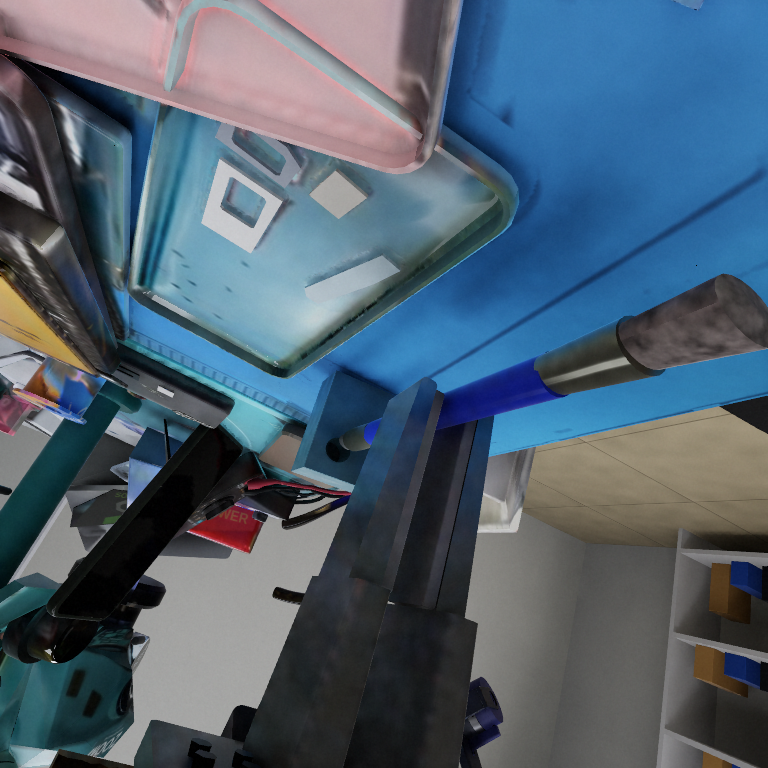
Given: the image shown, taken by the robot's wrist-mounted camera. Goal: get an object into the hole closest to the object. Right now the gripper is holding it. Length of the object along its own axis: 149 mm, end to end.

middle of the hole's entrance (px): x=338, y=449
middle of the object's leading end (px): x=348, y=442
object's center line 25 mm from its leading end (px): x=372, y=434
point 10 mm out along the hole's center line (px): x=346, y=446
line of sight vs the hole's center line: 20.3°
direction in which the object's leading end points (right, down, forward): [-0.41, 0.22, 0.88]
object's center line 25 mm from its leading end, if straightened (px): x=372, y=433
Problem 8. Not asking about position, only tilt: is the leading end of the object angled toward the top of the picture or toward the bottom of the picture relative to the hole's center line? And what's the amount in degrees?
0.9° up
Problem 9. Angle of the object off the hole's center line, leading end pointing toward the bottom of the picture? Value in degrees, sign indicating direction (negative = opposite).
-0.9
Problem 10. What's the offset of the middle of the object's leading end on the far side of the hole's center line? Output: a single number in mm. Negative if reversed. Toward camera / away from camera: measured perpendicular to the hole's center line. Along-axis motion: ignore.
4.0
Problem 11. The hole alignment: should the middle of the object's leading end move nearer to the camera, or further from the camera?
nearer
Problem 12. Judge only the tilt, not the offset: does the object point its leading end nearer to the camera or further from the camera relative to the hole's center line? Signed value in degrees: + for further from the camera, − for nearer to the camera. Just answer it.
0.7
